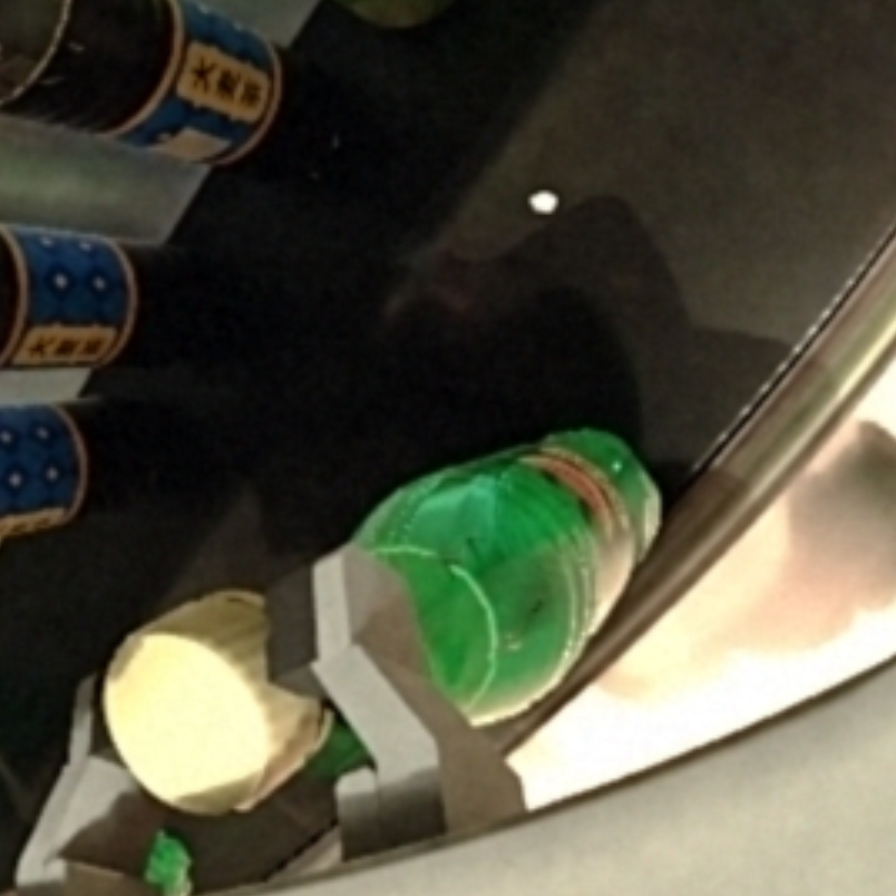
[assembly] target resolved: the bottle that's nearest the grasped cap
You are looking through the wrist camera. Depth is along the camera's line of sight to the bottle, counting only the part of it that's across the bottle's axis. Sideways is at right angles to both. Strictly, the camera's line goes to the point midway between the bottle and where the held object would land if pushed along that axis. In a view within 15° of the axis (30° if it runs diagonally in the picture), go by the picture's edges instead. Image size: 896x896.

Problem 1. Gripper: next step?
Tilt the grasped cap's rear end 3.2° toward the top of the picture, pivoting on its leading end. Shift the grasped cap 8 mm toward the bottom of the picture. Then slide it straight on.
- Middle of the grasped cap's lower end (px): (247, 682)
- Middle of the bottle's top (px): (302, 709)
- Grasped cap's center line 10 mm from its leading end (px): (212, 705)
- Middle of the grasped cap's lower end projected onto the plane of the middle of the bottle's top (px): (277, 666)
